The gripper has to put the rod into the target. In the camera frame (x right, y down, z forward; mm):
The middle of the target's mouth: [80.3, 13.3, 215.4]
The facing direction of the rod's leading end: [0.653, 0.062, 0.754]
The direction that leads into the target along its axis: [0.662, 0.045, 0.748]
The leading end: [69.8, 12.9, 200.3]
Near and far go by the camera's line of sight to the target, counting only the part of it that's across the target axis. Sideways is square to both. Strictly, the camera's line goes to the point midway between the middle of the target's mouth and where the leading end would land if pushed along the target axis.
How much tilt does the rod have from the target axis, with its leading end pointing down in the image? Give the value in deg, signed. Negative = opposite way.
1
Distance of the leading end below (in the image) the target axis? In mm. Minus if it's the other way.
1
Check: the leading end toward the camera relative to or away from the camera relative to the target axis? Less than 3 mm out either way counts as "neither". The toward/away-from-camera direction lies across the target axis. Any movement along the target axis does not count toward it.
neither
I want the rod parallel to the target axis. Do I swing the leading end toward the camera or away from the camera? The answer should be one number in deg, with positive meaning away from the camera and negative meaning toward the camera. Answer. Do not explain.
-1
